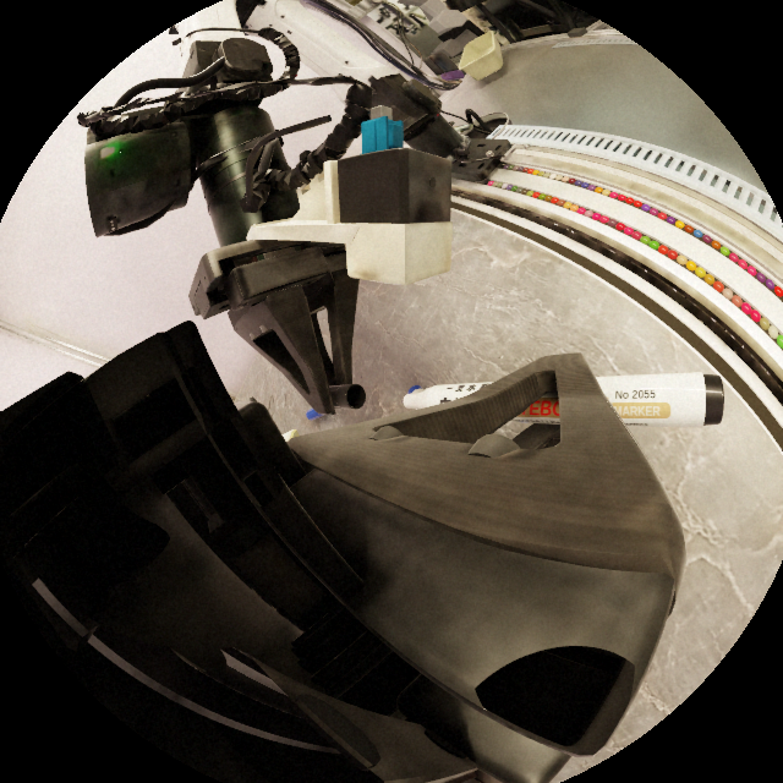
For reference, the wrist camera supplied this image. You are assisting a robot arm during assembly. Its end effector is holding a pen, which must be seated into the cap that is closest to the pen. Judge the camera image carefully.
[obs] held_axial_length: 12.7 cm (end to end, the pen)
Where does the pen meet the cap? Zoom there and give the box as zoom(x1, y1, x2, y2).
zoom(300, 320, 470, 490)
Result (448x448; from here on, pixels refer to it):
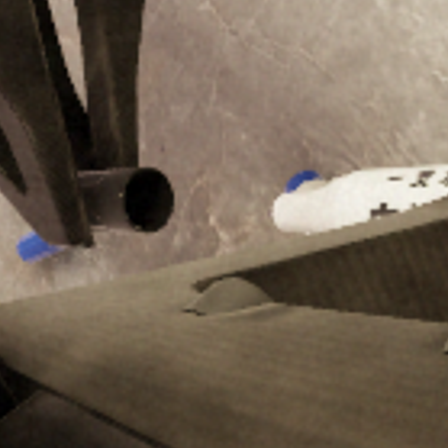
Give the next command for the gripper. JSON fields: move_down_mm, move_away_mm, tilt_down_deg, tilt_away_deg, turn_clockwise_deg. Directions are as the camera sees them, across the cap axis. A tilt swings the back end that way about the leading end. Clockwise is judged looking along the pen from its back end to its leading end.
{"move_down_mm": -2.6, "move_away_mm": -2.8, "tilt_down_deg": 0, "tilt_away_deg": 7, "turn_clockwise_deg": 0}
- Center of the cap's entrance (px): (148, 200)
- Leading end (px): (269, 212)
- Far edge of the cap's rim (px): (171, 200)
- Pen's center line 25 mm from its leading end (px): (369, 213)
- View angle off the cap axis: 37°
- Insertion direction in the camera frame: [-0.70, 0.02, 0.71]
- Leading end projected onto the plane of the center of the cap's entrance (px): (159, 212)
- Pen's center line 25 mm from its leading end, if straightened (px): (382, 211)
